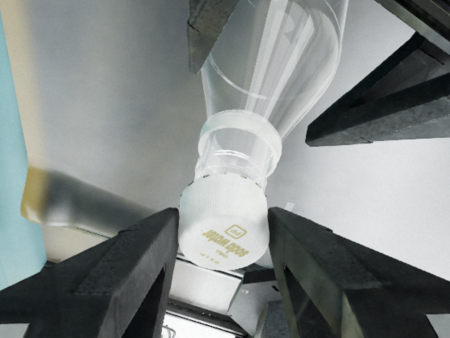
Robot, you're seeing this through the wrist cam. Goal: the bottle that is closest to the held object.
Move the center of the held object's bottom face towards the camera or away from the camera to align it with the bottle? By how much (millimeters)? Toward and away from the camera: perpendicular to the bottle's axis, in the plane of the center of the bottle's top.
Towards, 2 mm
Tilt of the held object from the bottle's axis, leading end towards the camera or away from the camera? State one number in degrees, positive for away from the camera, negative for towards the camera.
8
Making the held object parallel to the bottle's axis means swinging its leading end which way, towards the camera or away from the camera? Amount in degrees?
Towards, 8°
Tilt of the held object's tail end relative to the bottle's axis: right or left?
Right
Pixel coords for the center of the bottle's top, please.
[227, 187]
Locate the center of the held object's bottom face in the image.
[223, 203]
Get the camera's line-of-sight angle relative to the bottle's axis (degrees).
51°
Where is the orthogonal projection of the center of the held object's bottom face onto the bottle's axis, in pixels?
[223, 200]
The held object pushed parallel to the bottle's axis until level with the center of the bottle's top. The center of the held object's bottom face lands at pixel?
[227, 190]
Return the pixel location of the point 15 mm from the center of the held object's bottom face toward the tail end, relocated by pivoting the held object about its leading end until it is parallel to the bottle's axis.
[212, 238]
